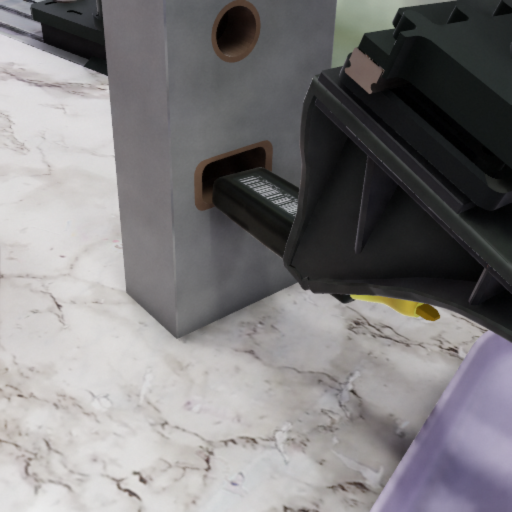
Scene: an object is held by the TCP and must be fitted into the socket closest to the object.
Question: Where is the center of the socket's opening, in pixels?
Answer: (234, 175)

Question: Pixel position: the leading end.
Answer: (236, 184)

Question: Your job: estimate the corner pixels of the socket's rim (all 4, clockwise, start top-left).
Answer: (201, 165), (266, 144), (264, 183), (202, 206)

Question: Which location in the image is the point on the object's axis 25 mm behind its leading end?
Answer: (277, 212)

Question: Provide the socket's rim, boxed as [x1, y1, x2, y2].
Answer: [201, 144, 266, 206]

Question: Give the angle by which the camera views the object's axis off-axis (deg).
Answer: 45

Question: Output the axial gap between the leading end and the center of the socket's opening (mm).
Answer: 1.6

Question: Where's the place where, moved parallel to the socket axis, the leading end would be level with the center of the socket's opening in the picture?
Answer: (233, 183)

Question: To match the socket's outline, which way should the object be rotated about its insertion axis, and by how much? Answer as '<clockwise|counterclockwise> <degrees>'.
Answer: counterclockwise 4

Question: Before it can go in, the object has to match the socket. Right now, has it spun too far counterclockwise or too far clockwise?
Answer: clockwise

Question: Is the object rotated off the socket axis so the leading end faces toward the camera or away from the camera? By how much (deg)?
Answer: 1 degree away

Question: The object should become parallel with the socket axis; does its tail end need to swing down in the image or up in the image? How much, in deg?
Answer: 1 degree up

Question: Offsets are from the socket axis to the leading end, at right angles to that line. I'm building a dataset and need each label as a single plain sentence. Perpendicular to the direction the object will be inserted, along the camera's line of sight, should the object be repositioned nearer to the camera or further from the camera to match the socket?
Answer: It should be repositioned nearer to the camera.

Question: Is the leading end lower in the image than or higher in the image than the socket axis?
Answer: lower

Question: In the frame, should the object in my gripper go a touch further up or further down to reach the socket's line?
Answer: up
